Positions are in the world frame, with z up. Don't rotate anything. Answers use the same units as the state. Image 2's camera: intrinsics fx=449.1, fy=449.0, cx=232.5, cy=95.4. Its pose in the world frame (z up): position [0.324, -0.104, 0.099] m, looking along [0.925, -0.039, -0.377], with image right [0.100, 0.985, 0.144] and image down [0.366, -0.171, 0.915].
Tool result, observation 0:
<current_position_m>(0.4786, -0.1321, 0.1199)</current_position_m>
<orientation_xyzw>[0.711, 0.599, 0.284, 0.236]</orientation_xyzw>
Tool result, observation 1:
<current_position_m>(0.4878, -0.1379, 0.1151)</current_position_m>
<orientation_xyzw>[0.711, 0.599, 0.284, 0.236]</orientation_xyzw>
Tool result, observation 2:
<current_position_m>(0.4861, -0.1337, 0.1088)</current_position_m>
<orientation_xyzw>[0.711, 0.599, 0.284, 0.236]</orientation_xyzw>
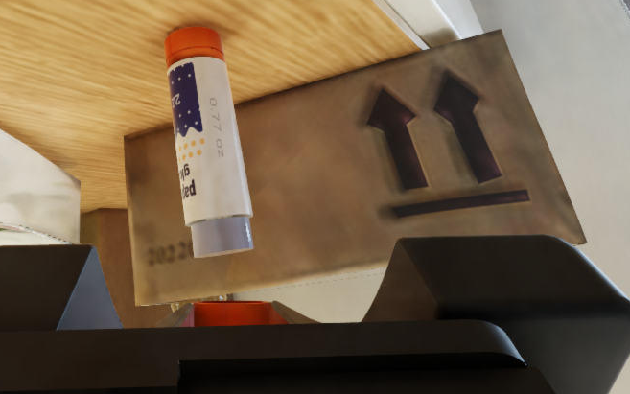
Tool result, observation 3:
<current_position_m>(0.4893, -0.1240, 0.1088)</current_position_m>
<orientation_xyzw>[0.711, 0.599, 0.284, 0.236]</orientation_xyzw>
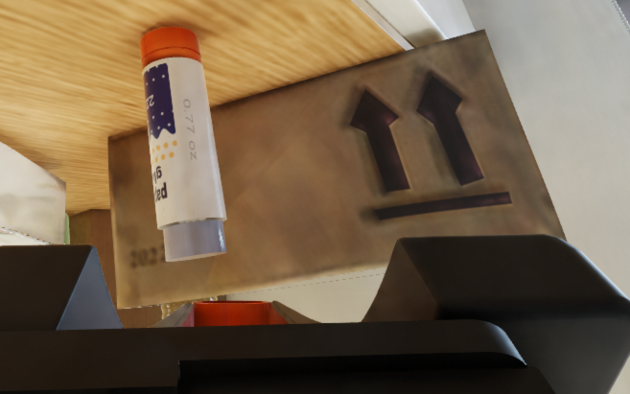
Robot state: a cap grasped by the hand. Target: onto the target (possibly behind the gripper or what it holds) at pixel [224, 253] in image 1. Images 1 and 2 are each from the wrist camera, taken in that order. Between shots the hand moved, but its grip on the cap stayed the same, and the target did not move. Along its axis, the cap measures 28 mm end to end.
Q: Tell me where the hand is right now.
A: (0.4893, -0.1240, 0.1088)

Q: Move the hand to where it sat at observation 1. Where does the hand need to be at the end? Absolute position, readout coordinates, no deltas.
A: (0.4878, -0.1379, 0.1151)
